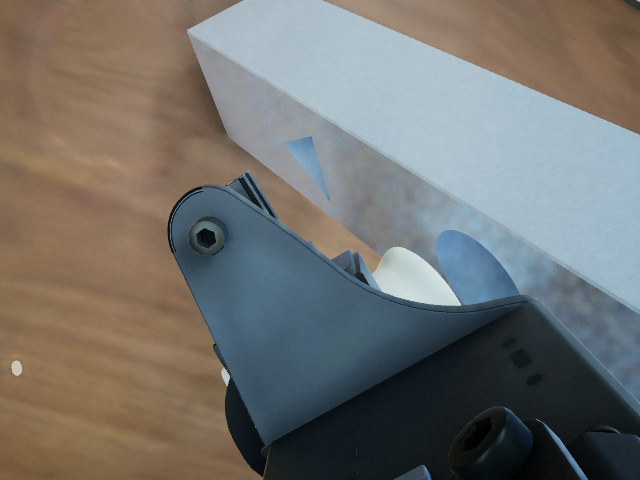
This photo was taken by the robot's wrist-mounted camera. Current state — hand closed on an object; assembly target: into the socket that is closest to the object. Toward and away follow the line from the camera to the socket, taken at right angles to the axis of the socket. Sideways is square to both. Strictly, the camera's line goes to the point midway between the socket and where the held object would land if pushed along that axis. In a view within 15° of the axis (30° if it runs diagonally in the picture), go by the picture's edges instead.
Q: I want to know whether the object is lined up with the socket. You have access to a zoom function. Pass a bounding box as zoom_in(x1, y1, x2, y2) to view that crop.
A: zoom_in(320, 130, 580, 390)
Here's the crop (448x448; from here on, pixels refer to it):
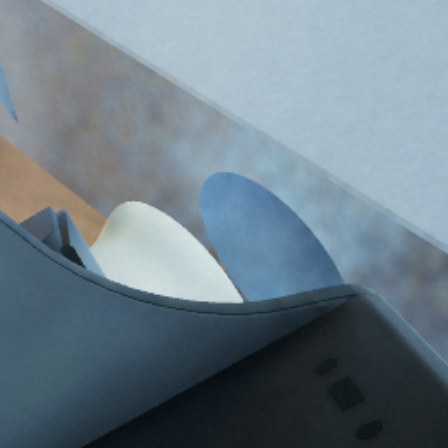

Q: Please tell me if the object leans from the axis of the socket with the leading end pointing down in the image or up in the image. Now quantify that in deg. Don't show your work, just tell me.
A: 1° up

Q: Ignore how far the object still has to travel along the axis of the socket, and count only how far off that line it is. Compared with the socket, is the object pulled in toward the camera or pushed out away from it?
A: Pulled in

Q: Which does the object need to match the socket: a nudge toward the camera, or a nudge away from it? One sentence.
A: It needs a nudge away from the camera.

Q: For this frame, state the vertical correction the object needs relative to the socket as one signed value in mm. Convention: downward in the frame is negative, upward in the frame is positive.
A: -4 mm

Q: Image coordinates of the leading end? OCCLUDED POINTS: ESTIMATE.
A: (184, 290)

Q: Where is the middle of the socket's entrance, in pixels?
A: (273, 263)

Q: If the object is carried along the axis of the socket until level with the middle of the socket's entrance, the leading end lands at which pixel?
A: (260, 234)
